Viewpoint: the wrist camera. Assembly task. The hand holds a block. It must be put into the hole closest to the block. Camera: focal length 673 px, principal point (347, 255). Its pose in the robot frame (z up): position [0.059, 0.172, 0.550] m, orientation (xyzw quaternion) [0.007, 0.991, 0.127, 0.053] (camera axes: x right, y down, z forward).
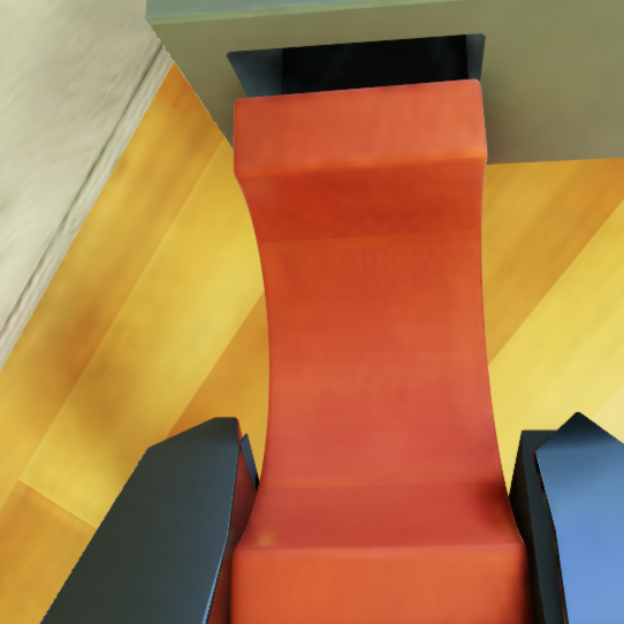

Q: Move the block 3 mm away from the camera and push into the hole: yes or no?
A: No. That move goes the wrong way. Swing the block's rear end 2° left, pivoting on its leading end. Move the block 3 mm towards the camera. Then push it straight in.
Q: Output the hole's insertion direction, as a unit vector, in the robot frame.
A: [0.03, -0.86, -0.51]
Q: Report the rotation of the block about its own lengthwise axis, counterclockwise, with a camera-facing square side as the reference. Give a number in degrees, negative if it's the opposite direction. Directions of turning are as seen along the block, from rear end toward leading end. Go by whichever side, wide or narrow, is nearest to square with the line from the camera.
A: 3
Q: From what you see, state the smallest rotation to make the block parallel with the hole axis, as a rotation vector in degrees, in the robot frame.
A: [1, 1, -2]
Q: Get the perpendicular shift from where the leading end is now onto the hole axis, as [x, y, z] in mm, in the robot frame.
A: [-0.4, -1.4, 2.3]
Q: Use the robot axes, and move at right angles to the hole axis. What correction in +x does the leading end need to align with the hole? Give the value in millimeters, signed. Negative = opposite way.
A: 0
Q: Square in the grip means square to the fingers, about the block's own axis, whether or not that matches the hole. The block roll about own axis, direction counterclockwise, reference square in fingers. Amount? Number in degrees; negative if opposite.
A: 1
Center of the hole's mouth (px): (365, 106)
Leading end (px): (363, 137)
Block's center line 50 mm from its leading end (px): (381, 520)
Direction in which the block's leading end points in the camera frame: [-0.04, -0.96, 0.27]
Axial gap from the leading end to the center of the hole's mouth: 3 mm
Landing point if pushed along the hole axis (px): (363, 115)
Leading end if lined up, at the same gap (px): (365, 129)
